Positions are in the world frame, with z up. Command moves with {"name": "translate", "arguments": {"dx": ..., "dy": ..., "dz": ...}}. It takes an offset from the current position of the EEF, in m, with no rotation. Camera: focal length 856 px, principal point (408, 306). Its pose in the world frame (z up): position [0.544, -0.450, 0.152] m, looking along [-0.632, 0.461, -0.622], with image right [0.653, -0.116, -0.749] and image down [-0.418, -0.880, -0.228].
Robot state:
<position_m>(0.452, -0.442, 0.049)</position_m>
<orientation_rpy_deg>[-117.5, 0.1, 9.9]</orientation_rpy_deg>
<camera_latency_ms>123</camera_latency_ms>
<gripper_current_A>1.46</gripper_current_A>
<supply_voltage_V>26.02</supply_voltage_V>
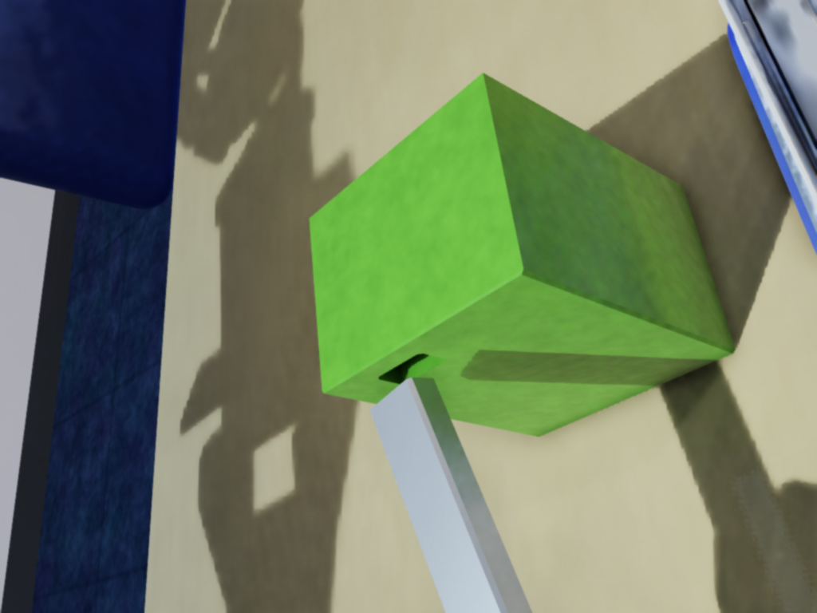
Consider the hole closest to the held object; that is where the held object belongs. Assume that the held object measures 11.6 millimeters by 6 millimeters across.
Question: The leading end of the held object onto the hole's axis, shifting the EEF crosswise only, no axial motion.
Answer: {"name": "translate", "arguments": {"dx": -0.002, "dy": 0.000, "dz": -0.005}}
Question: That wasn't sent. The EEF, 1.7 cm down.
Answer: {"name": "translate", "arguments": {"dx": 0.000, "dy": 0.000, "dz": -0.017}}
